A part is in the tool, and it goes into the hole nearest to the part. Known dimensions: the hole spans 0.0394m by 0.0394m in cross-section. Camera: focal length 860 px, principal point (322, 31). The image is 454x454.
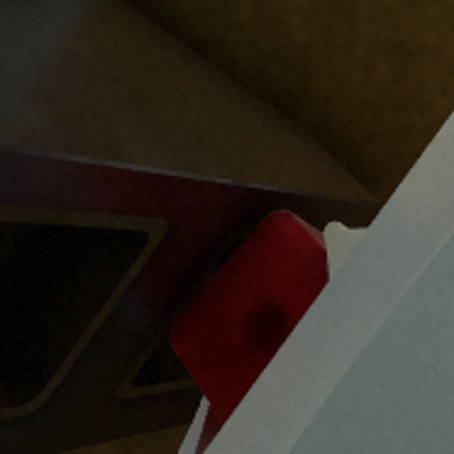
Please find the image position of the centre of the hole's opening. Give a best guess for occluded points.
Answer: (238, 310)
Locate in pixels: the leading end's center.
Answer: (260, 287)
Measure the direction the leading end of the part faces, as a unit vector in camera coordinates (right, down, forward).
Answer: [-0.59, -0.46, 0.67]
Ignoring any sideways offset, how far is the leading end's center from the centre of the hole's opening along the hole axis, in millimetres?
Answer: 5 mm
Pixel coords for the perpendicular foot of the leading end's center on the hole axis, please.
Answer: (252, 327)
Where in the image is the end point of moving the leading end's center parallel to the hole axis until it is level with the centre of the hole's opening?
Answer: (246, 271)
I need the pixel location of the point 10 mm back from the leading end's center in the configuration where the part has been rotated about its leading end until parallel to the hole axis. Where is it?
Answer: (291, 323)
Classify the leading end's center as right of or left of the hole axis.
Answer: right
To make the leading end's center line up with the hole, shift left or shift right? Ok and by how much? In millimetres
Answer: left, 6 mm
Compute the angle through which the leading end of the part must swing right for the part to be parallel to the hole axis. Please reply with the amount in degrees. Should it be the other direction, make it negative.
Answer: -1.3
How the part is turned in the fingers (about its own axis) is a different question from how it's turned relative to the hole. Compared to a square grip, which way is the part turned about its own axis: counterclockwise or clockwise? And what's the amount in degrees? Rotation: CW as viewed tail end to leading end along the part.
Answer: clockwise, 6.1°
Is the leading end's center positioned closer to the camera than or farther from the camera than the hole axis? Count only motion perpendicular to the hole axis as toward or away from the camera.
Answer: closer
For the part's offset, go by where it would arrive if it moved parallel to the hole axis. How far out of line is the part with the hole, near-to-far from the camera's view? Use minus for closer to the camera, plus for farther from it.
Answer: -12 mm
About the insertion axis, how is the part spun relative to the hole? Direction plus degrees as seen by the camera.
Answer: CW 12.7°
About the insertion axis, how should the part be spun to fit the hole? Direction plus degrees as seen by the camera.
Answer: CCW 12.7°
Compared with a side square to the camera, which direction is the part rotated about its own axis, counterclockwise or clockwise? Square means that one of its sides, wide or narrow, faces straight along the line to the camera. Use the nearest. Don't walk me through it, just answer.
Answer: counterclockwise
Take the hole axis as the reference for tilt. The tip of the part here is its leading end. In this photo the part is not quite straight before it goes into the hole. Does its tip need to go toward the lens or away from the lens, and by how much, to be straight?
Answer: Toward the lens, 9.4°
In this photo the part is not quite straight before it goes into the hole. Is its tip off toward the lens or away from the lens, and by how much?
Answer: Away from the lens, 9.4°
